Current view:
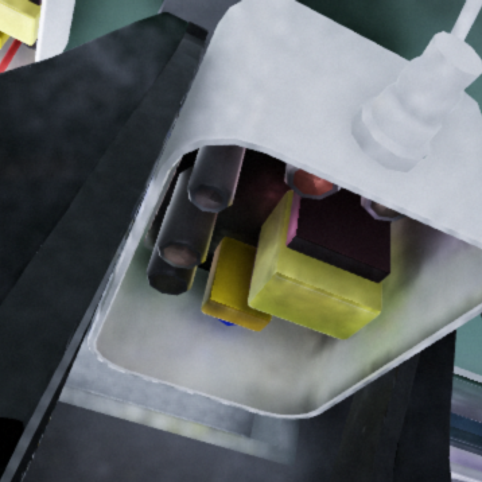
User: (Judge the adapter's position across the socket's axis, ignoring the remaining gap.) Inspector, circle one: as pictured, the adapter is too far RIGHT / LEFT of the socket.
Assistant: Right

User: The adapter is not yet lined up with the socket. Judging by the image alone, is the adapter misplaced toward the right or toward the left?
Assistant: Toward the right

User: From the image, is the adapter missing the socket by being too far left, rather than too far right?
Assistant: No

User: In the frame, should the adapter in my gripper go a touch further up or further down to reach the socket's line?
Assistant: down

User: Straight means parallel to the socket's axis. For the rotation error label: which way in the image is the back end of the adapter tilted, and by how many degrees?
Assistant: Right, 3°

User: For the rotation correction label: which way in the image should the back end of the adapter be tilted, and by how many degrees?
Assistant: Left, 3°

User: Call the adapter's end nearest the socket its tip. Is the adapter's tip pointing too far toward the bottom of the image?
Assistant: Yes

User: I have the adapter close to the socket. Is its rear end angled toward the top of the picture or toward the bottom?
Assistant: Top
